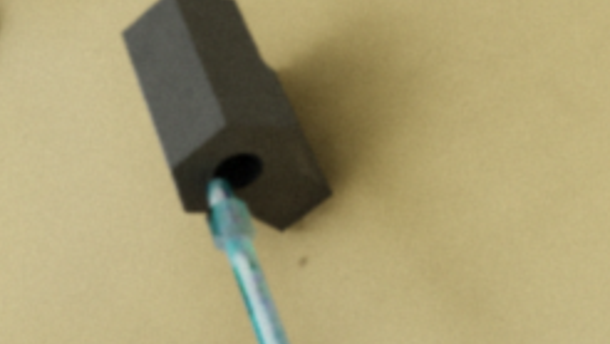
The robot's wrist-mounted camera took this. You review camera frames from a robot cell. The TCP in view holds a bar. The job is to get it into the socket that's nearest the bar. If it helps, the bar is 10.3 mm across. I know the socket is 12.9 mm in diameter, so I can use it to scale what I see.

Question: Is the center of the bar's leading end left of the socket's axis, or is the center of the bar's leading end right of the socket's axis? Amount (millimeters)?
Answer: Left, 6.2 mm
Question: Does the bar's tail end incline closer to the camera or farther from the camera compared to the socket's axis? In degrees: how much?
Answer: Closer, 5 deg
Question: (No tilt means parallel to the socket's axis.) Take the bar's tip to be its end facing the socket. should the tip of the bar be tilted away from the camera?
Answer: no
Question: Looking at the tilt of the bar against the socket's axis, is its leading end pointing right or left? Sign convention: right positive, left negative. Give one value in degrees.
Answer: 1
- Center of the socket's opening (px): (238, 171)
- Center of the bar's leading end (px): (216, 185)
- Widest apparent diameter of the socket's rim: 53 px
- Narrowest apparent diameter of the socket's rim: 33 px
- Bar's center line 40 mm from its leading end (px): (261, 309)
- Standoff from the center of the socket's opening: 1.8 mm
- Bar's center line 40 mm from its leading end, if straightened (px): (267, 317)
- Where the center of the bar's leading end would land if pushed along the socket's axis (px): (214, 180)
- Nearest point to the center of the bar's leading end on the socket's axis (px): (240, 177)
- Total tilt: 6 deg
